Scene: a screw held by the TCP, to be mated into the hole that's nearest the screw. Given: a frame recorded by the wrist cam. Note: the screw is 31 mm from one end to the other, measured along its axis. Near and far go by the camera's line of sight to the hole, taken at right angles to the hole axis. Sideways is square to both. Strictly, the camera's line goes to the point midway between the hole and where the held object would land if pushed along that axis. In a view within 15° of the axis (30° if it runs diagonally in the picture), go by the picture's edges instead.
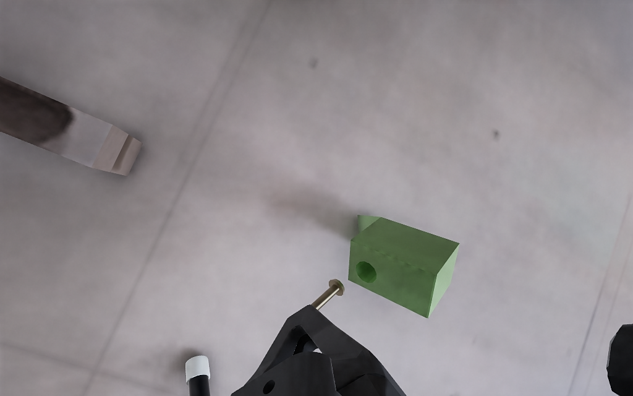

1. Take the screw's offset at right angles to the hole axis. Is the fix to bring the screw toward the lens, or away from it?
Toward the lens, 9 mm.
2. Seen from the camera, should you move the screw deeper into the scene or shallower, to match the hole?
Shallower
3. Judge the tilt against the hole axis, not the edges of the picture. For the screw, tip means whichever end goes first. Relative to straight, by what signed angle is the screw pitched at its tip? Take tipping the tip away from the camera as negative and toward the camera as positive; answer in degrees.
+8°
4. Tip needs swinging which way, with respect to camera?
Away from the camera.
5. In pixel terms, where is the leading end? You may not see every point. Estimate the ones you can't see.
[339, 284]
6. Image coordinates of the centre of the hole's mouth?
[365, 272]
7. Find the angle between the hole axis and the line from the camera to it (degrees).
45 degrees
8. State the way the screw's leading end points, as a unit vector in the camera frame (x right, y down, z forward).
[0.67, -0.41, 0.62]
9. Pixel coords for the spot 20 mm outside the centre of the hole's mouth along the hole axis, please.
[345, 291]
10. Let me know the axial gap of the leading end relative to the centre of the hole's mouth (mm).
13 mm
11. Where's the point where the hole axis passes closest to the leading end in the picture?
[353, 283]
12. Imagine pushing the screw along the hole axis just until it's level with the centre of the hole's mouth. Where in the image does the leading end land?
[352, 273]
